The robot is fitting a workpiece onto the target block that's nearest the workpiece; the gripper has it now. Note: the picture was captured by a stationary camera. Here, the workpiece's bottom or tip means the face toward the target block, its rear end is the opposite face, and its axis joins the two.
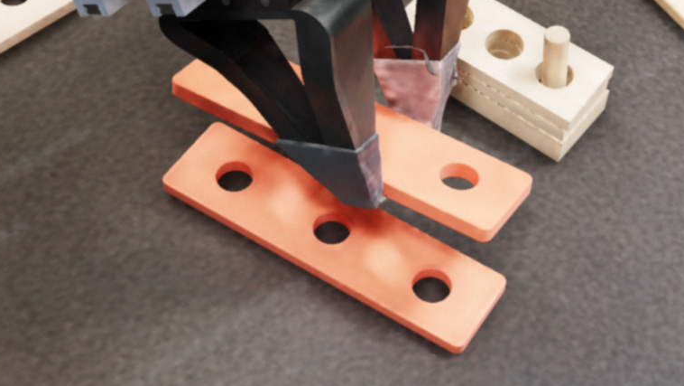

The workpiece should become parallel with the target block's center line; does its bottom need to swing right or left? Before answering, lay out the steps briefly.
Bottom at (348, 142)
10 mm back along its center line: (350, 116)
If it were straight, that would be at (348, 121)
The difference has a component of 2.2 px right
At about 3.43 px/mm, that's 2.2 / 3.43 = 0.6 mm
Its rear end leans asin(0.6 / 10) = 3° that way, so its bottom points left
Answer: Right
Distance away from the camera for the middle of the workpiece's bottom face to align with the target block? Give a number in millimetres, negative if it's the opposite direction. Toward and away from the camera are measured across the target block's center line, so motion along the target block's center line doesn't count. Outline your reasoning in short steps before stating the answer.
Bottom at (348, 142), target block at (332, 228)
Gap along the axis ≈ 27.0 mm
Pushed straight on, it lands at (347, 193)
Its miss has a component of 35.2 px away from the camera
Scale that way ≈ 2.67 px/mm
Offset = 35.2 / 2.67 = 13.2 mm
Answer: -13.2
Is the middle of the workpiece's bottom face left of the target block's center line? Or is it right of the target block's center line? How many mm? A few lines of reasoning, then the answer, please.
Bottom at (348, 142), target block at (332, 228)
Gap along the axis ≈ 27.0 mm
Pushed straight on, it lands at (347, 193)
Its miss has a component of 14.5 px right
Scale that way ≈ 3.21 px/mm
Offset = 14.5 / 3.21 = 4.5 mm
Answer: Right, 4.5 mm
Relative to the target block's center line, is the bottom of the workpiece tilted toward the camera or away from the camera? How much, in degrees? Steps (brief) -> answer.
If it were straight, the workpiece would be seen about 37° from end-on
It's seen about 50° from end-on
Its rear end leans 50 - 37 = 13° away from the camera, so its bottom points toward the camera
Answer: Toward, 13 degrees
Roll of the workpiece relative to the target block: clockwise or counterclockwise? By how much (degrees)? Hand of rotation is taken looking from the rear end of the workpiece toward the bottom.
0 degrees
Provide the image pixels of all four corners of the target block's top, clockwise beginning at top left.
(215, 117), (510, 277), (460, 351), (158, 180)
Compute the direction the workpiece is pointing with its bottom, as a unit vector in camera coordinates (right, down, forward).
[-0.13, 0.72, 0.69]
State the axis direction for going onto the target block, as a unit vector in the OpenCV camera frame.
[-0.08, 0.55, 0.83]
